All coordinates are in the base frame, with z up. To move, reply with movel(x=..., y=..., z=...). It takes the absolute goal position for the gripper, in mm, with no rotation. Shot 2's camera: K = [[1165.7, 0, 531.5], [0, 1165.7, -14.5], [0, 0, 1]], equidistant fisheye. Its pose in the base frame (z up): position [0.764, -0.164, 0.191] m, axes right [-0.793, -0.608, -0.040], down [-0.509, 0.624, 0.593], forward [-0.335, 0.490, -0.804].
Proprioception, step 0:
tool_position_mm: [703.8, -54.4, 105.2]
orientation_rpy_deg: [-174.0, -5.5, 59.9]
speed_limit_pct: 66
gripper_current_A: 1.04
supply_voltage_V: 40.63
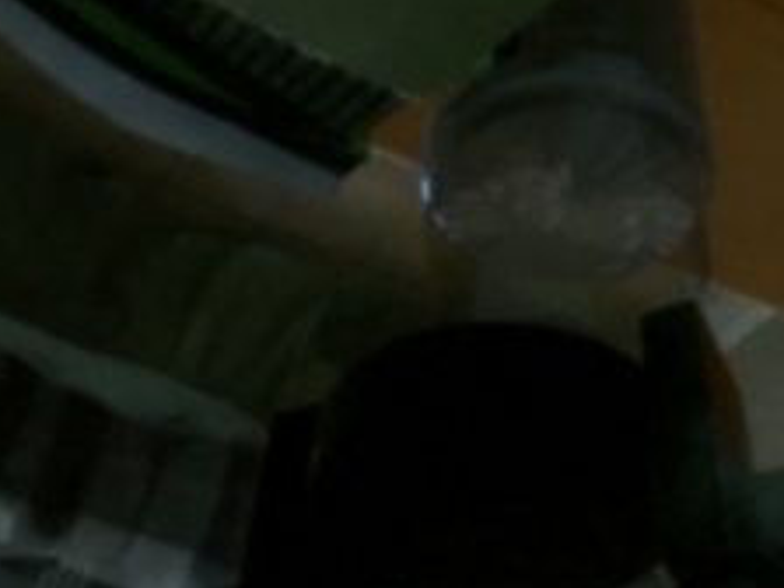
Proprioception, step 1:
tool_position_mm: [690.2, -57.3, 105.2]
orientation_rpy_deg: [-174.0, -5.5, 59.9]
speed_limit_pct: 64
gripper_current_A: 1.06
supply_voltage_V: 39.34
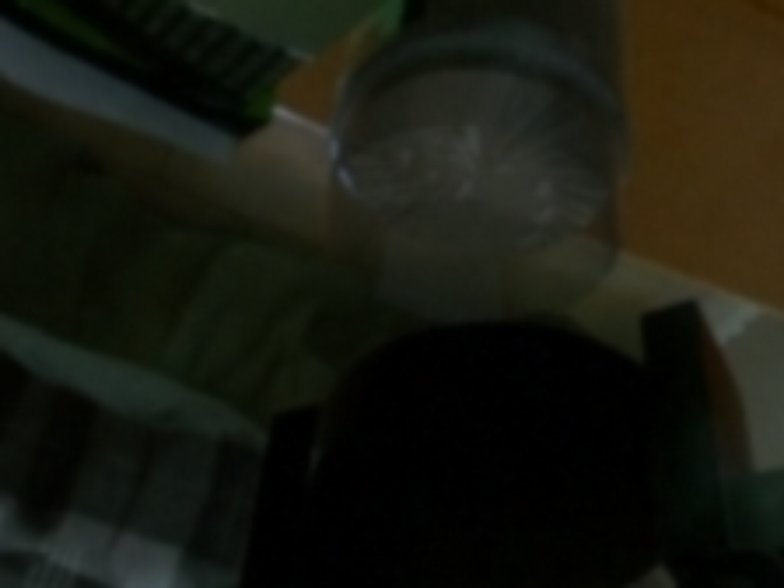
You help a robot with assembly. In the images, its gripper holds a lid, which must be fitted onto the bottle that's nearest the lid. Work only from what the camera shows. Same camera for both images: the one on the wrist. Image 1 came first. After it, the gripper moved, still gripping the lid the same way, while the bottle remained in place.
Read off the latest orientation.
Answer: [-174.0, -5.5, 59.9]

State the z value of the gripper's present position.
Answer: 105.2

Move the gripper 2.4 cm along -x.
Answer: movel(x=666.2, y=-57.3, z=105.2)

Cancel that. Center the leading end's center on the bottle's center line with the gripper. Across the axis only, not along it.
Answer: movel(x=701.2, y=-63.6, z=105.2)

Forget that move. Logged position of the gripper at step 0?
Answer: [703.8, -54.4, 105.2]
